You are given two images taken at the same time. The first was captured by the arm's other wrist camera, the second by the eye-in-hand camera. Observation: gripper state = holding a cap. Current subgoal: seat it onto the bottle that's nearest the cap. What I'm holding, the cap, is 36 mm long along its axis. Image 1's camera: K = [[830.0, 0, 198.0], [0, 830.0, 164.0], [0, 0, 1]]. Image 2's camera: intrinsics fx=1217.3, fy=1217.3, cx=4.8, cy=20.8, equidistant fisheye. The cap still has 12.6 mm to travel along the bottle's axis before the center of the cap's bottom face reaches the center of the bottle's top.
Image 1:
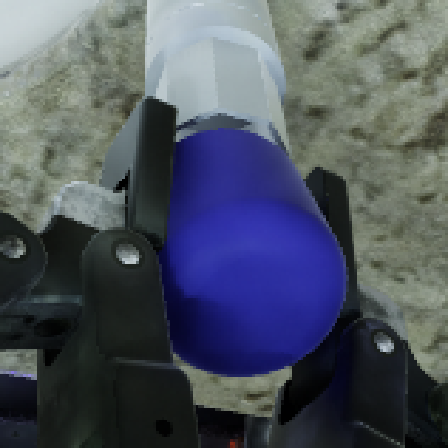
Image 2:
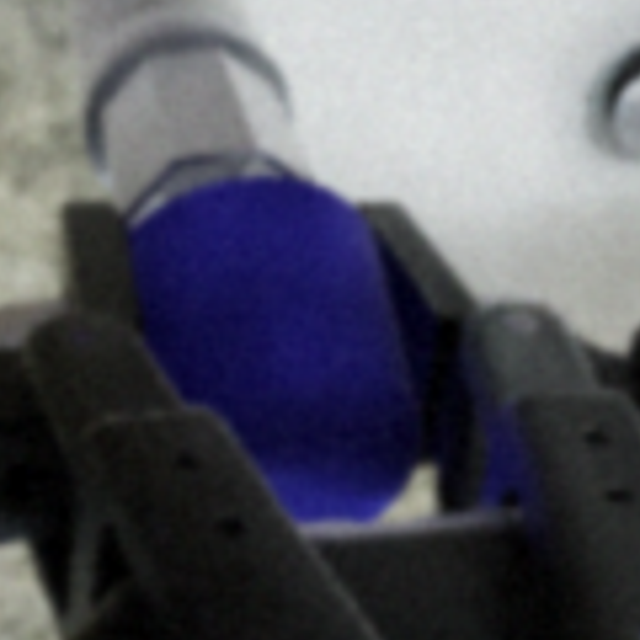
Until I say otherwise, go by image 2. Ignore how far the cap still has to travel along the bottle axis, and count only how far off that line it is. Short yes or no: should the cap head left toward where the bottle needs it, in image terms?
Yes
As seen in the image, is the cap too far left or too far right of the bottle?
Too far right
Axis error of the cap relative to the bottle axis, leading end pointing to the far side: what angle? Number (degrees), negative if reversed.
-11
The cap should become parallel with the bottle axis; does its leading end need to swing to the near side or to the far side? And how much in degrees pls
far side, 11°
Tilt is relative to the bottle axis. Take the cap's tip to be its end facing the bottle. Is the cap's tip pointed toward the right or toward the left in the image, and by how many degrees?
Toward the right, 6°
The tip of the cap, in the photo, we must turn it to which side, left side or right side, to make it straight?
left
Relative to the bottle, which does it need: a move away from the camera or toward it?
away
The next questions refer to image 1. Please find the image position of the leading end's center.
(219, 209)
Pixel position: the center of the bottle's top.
(223, 166)
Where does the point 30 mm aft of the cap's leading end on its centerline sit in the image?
(248, 290)
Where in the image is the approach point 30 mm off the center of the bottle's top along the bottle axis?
(231, 259)
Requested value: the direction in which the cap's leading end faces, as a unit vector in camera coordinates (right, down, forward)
[-0.15, -0.42, 0.89]
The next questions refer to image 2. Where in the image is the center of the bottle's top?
(222, 238)
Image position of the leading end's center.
(243, 275)
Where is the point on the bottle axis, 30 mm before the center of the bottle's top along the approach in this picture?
(262, 372)
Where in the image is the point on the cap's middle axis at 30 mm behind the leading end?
(274, 462)
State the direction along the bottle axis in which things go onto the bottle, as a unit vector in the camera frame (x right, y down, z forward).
[-0.02, -0.39, 0.92]
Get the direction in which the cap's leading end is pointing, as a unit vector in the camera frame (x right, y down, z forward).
[0.01, -0.58, 0.81]
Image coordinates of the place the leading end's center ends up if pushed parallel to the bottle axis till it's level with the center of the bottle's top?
(227, 225)
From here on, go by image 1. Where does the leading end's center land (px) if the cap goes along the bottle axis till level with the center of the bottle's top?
(216, 173)
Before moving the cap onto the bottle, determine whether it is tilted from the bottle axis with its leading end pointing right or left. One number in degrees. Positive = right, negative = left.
-8
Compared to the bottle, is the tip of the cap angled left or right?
Left.
